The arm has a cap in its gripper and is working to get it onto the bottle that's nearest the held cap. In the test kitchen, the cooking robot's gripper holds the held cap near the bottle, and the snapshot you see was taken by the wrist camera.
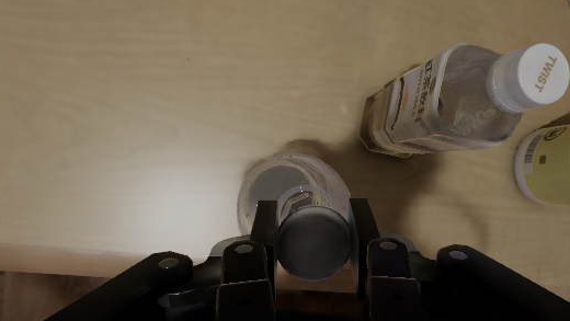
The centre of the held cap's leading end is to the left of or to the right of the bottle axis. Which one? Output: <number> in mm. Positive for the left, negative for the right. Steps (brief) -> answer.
Leading end at (314, 241), bottle at (308, 219)
Gap along the axis ≈ 31.1 mm
Pushed straight on, it lands at (303, 230)
Its miss has a component of 5.3 px to the left
Scale that way ≈ 2.16 px/mm
Offset = 5.3 / 2.16 = 2.5 mm
Answer: 2.5
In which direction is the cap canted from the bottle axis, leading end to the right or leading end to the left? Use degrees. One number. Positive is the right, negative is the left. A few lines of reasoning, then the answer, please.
Leading end at (314, 241)
10 mm back along its center line: (315, 245)
If it were straight, that would be at (318, 245)
The difference has a component of 3.6 px to the left
At about 2.74 px/mm, that's 3.6 / 2.74 = 1.3 mm
Its back end leans asin(1.3 / 10) = 7° that way, so its leading end points to the right
Answer: 7
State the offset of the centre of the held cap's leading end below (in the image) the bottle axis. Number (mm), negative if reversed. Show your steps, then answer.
Leading end at (314, 241), bottle at (308, 219)
Gap along the axis ≈ 31.1 mm
Pushed straight on, it lands at (303, 230)
Its miss has a component of 10.1 px toward the bottom of the picture
Scale that way ≈ 2.16 px/mm
Offset = 10.1 / 2.16 = 4.7 mm
Answer: 4.7
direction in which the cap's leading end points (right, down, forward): [-0.10, 0.00, 0.99]
